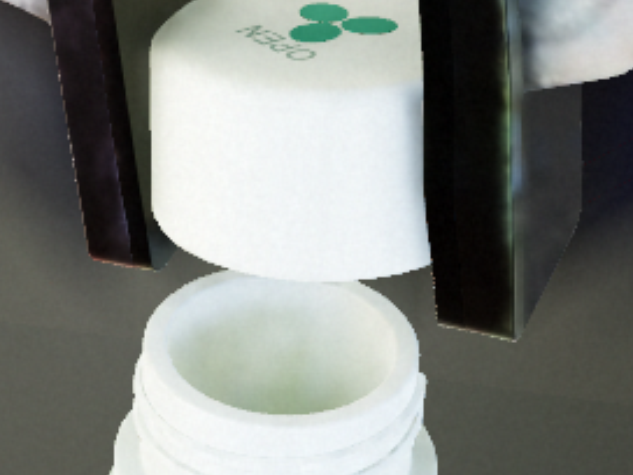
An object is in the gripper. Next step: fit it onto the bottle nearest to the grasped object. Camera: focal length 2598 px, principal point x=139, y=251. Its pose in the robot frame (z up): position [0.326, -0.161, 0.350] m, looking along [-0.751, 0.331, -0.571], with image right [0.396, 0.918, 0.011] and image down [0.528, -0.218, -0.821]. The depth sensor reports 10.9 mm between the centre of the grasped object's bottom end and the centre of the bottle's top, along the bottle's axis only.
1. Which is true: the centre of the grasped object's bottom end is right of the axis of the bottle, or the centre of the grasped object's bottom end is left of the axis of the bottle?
right
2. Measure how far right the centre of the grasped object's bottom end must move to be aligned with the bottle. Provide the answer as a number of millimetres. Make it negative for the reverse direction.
-3
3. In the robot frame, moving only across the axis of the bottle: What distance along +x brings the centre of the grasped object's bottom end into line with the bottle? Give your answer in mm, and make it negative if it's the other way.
+3
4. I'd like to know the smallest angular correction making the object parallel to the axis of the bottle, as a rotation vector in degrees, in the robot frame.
[2, 9, 0]
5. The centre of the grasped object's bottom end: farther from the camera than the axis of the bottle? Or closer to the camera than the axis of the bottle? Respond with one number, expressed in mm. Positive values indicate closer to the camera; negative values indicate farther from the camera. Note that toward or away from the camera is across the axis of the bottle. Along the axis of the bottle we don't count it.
-5
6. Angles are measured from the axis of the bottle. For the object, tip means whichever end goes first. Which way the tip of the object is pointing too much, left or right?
It points too much to the right.
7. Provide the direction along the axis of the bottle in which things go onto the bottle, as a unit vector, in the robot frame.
[0.00, 0.00, -1.00]
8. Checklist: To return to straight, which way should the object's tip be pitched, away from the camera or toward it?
The tip should be pitched 9° away from the camera.
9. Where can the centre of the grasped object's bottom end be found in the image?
x=319, y=213
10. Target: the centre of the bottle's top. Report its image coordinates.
x=281, y=342
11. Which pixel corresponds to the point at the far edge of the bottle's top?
x=286, y=262
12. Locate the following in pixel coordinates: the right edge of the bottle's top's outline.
x=421, y=350
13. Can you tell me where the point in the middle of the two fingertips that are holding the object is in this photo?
x=332, y=241
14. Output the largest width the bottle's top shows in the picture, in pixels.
277 px
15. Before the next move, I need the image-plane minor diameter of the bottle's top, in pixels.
165 px
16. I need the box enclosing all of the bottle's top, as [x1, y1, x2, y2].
[144, 263, 419, 429]
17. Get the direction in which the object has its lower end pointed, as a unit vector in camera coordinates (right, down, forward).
[0.02, 0.90, 0.43]
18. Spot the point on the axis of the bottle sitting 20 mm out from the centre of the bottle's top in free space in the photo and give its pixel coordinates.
x=291, y=155
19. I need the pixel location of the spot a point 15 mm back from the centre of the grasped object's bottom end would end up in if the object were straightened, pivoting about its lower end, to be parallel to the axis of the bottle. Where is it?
x=328, y=68
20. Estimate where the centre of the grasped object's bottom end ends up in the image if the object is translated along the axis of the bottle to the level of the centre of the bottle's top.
x=313, y=311
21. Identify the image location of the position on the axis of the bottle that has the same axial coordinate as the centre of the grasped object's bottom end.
x=286, y=243
